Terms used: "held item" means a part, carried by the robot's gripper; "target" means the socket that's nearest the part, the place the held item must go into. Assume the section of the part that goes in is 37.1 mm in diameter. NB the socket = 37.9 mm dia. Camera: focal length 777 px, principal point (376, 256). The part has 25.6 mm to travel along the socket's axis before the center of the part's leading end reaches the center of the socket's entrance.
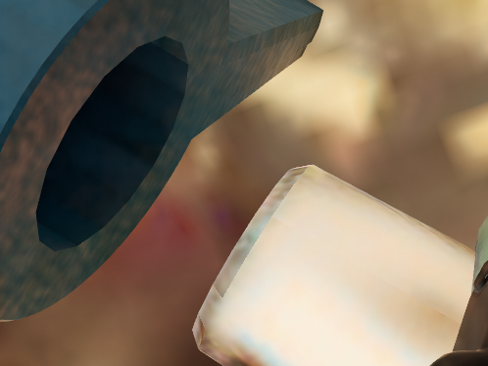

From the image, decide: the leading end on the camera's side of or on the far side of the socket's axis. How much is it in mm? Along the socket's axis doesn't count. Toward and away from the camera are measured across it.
0.5 mm to the camera's side
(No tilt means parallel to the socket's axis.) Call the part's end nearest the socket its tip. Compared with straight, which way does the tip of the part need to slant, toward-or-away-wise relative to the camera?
Away from the camera
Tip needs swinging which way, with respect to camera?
Away from the camera.
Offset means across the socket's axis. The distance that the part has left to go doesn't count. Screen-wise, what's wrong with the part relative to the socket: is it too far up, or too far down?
It's too far down on the screen.
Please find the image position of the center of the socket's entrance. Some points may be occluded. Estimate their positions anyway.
(118, 146)
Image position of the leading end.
(244, 249)
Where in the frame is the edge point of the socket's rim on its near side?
(73, 117)
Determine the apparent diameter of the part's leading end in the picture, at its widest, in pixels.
207
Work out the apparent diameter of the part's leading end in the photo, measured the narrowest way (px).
20
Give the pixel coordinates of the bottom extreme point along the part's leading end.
(189, 339)
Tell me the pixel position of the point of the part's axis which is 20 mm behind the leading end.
(353, 315)
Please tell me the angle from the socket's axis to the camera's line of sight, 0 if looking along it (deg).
69.3
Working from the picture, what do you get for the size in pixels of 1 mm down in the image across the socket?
6.3
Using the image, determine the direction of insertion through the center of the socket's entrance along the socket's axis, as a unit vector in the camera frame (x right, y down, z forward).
[-0.86, -0.51, 0.02]
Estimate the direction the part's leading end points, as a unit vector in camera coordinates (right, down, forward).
[-0.86, -0.51, -0.05]
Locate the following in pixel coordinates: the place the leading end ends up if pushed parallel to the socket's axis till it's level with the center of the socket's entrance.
(105, 166)
